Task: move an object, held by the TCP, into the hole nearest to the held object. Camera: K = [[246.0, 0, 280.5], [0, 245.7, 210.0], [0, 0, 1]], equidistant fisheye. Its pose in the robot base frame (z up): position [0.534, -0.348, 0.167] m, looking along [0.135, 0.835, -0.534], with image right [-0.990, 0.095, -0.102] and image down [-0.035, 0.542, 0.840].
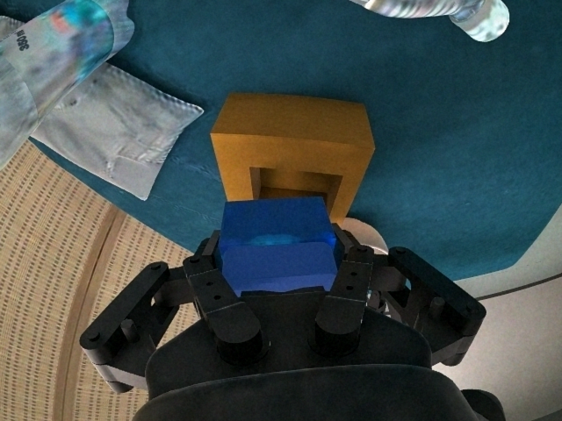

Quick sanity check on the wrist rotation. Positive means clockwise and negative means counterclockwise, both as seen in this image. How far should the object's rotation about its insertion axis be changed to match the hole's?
2°

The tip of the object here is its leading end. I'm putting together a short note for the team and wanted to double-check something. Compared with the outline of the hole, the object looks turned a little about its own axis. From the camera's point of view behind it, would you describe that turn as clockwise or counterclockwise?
Counterclockwise

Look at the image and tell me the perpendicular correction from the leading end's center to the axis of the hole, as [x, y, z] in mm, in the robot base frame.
[-9.9, 6.4, 0.0]

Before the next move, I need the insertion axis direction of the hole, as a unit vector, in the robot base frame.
[0.00, 0.00, -1.00]

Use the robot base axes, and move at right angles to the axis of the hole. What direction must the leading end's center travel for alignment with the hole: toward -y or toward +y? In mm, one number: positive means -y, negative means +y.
-6

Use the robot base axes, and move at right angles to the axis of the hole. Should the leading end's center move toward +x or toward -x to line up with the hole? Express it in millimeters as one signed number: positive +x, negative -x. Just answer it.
-10

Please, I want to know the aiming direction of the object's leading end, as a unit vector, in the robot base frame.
[0.20, 0.29, -0.94]

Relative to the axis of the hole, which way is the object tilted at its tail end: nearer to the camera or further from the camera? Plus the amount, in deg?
19 degrees nearer

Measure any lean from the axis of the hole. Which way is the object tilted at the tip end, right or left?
Left

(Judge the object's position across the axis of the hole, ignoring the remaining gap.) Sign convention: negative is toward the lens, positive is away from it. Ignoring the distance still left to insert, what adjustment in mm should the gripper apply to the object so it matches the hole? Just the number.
5

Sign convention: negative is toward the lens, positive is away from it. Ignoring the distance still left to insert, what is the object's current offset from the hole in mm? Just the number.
-5

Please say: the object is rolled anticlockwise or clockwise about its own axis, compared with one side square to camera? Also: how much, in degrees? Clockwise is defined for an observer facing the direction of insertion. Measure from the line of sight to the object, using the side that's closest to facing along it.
1 degree clockwise
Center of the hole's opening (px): (293, 198)
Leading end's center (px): (275, 234)
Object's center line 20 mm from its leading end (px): (276, 255)
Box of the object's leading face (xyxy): [224, 196, 322, 263]
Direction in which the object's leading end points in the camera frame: [-0.07, -0.64, 0.77]
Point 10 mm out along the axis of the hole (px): (292, 208)
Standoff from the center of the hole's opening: 36 mm
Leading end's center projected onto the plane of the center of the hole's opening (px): (280, 193)
